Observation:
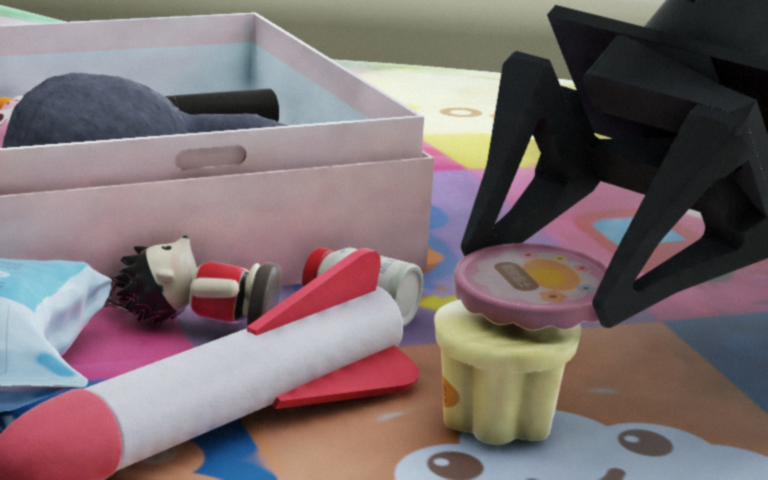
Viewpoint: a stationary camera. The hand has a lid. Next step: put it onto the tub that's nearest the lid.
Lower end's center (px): (534, 296)
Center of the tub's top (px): (507, 323)
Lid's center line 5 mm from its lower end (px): (535, 283)
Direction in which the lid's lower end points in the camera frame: [-0.03, 0.92, 0.40]
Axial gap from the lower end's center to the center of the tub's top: 6.4 mm
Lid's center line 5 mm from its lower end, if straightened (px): (535, 283)
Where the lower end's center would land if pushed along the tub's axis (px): (532, 312)
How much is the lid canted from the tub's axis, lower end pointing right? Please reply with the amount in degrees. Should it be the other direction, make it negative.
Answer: 1
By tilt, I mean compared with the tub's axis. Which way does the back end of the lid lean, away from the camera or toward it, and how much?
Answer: Toward the camera, 3 degrees.
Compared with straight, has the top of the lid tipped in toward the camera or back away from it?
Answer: It has tipped 3 degrees in toward the camera.
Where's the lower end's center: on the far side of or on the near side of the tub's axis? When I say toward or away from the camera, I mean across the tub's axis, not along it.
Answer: Far side
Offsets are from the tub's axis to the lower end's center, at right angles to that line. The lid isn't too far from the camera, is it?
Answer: Yes, it is.
